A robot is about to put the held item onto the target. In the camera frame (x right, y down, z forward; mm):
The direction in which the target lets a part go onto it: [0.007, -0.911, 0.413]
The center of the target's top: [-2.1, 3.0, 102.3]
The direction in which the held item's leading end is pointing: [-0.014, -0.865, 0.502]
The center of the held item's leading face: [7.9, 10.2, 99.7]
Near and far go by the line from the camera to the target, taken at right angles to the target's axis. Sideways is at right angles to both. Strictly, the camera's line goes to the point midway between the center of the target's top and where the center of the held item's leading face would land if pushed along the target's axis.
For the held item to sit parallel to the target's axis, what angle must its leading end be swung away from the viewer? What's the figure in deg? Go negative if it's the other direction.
-6
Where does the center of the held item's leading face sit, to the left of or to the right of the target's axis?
right
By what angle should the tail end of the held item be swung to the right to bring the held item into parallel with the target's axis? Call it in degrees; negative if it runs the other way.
-1
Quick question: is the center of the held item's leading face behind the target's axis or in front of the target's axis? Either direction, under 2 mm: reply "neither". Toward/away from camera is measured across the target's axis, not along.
neither
